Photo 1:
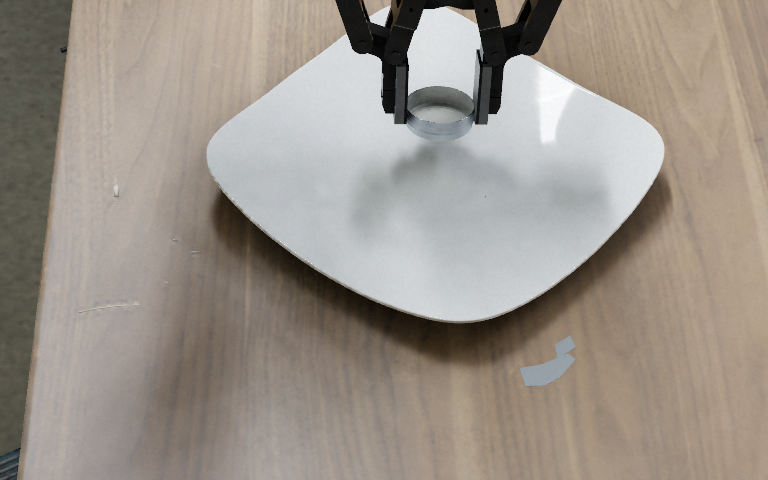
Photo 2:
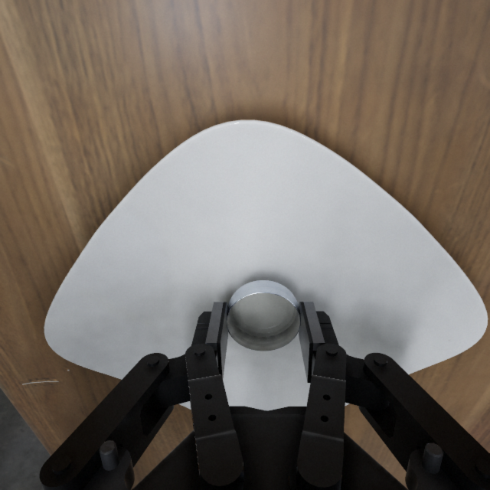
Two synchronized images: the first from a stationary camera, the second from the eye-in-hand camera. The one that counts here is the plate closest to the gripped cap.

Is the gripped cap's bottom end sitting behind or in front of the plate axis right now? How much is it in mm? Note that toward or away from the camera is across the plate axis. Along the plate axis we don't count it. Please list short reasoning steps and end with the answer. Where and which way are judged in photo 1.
Photo 1: leading end at [438, 124], plate at [438, 159]
Photo 2: leading end at [263, 307], plate at [260, 322]
Let g be the gap along the axis, d the offset away from photo 1's camera, and s the offset to the right in photo 1
s ≈ -1.4 mm
In photo 1 it looks 19.7 mm out along the axis: 0.72 g + 0.69 d = 19.7
In photo 2 it looks -8.1 mm out along the axis: 0.76 g - 0.64 d + 0.08 s = -8.1
Solving: g = 7.2 mm, d = 21.0 mm
Final answer: behind, 21.0 mm
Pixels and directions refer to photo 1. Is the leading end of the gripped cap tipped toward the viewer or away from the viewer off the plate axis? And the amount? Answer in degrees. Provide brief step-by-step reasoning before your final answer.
If it were straight, the gripped cap would be seen about 47° from end-on
It's seen about 57° from end-on
Its back end leans 57 - 47 = 10° away from the viewer, so its leading end points toward the viewer
Final answer: toward, 10°
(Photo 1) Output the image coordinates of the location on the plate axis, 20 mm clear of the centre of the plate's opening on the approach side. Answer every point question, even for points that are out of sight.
[440, 133]
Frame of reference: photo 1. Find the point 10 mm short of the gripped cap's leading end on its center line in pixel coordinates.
[439, 108]
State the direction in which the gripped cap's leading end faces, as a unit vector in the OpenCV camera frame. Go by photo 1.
[-0.04, 0.81, 0.59]
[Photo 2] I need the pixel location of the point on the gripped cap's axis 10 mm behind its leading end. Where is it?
[263, 319]
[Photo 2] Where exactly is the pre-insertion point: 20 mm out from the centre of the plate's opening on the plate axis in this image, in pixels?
[261, 350]
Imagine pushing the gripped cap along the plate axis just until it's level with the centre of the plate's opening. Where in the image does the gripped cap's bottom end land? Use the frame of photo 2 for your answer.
[262, 298]
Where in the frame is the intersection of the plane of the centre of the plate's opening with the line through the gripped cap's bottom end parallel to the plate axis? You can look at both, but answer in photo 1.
[438, 133]
